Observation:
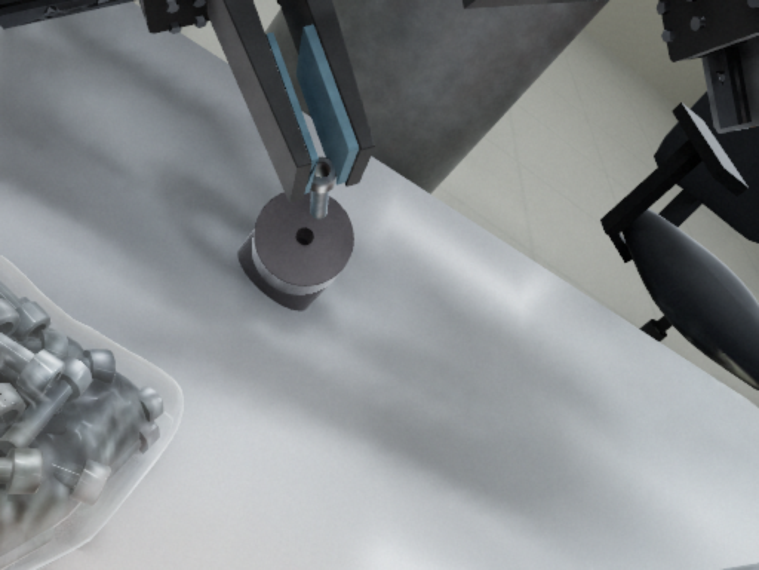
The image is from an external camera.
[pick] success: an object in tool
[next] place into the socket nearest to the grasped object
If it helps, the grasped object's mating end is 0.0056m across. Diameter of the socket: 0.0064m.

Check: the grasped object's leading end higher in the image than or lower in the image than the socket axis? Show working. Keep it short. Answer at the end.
Leading end at [318, 212], socket at [304, 236]
Gap along the axis ≈ 20.4 mm
Pushed straight in, it lands at [311, 227]
Its miss has a component of 9.6 px toward the top of the picture
Scale that way ≈ 2.79 px/mm
Offset = 9.6 / 2.79 = 3.4 mm
So: Higher
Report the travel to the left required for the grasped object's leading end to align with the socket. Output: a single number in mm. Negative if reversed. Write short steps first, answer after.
Leading end at [318, 212], socket at [304, 236]
Gap along the axis ≈ 20.4 mm
Pushed straight in, it lands at [311, 227]
Its miss has a component of 6.5 px to the right
Scale that way ≈ 2.86 px/mm
Offset = 6.5 / 2.86 = 2.3 mm
So: 2.3
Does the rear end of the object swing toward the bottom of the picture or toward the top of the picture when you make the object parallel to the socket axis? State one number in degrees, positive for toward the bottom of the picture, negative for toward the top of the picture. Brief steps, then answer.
Leading end at [318, 212]
20 mm back along its center line: [320, 180]
If it were straight, that would be at [327, 195]
The difference has a component of 15.4 px toward the top of the picture
At about 3.2 px/mm, that's 15.4 / 3.2 = 4.8 mm
Its rear end leans asin(4.8 / 20) = 14° that way, so its leading end points toward the bottom of the picture
So: 14
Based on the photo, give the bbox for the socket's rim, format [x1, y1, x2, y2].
[295, 227, 313, 245]
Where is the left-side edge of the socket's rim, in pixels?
[295, 236]
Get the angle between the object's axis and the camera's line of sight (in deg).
29
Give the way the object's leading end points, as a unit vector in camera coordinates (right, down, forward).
[-0.10, 0.40, 0.91]
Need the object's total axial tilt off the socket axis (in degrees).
15
